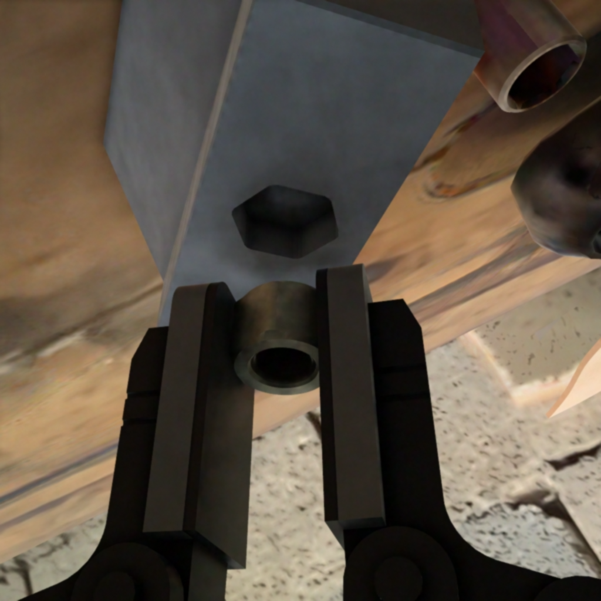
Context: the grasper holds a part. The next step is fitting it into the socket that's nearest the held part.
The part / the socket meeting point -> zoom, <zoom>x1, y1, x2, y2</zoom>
<zoom>120, 110, 440, 430</zoom>
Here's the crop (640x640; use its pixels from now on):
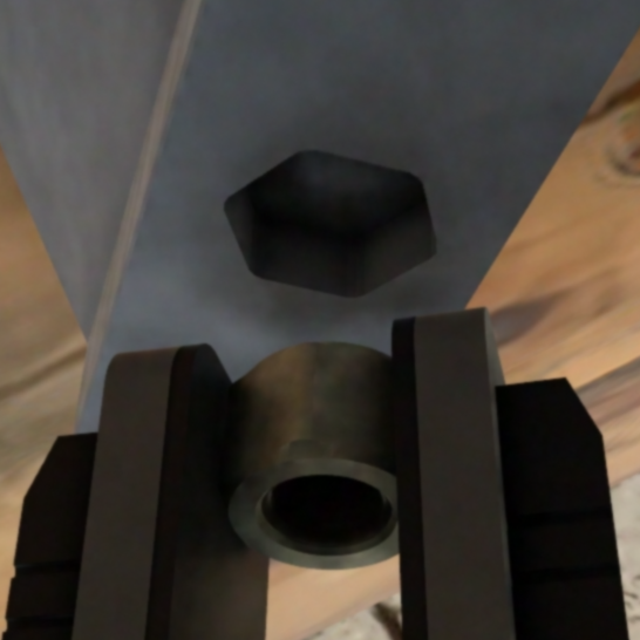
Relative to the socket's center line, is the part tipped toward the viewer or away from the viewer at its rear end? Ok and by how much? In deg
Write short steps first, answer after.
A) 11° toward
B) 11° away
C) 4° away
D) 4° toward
If it were straight, the part would be seen about 55° from end-on
It's seen about 51° from end-on
Its rear end leans 55 - 51 = 4° toward the viewer, so its leading end points away from the viewer
=> D
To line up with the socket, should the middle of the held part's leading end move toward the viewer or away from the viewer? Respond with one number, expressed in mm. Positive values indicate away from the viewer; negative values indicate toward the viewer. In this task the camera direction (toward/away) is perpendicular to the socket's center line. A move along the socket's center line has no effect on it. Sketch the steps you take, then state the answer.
Leading end at (332, 402), socket at (332, 228)
Gap along the axis ≈ 11.0 mm
Pushed straight in, it lands at (336, 295)
Its miss has a component of 66.5 px away from the viewer
Scale that way ≈ 7.95 px/mm
Offset = 66.5 / 7.95 = 8.4 mm
=> -8.4
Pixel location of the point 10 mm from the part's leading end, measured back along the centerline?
(326, 505)
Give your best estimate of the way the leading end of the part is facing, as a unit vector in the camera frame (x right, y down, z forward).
[0.03, -0.76, 0.64]
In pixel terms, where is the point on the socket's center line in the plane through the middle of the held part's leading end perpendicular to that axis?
(327, 338)
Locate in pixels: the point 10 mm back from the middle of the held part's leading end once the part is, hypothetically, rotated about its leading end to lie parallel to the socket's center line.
(327, 511)
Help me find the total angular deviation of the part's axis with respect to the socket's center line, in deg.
5
